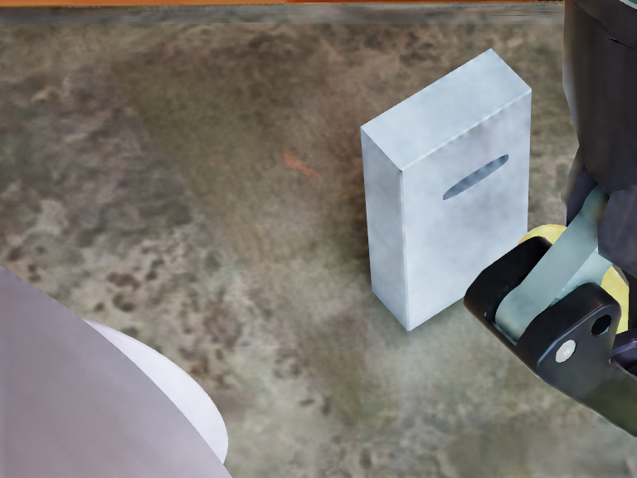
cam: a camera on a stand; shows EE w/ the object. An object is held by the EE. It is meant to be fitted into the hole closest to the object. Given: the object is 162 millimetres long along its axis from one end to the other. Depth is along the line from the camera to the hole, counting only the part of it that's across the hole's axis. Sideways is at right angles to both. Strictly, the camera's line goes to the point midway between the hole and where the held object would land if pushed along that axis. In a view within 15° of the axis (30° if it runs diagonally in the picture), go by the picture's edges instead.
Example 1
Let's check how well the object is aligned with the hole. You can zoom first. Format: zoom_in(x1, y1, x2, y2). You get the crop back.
zoom_in(420, 120, 600, 300)
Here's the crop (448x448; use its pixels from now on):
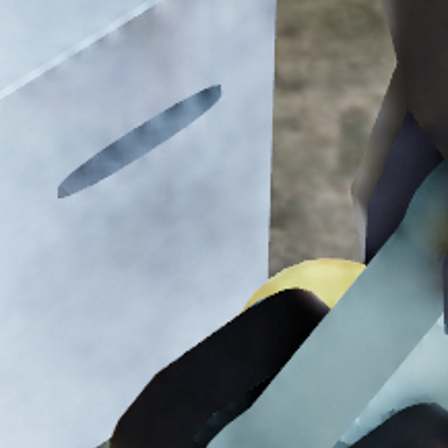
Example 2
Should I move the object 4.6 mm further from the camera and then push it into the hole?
Not yet. Swing the object's tail end 3° further from the camera, pivoting on its leading end. Then make that move, and slide it straight in.
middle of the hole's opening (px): (140, 141)
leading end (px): (273, 279)
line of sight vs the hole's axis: 62°
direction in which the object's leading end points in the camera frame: [-0.55, -0.64, 0.53]
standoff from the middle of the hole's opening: 26.0 mm
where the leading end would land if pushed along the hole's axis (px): (128, 126)
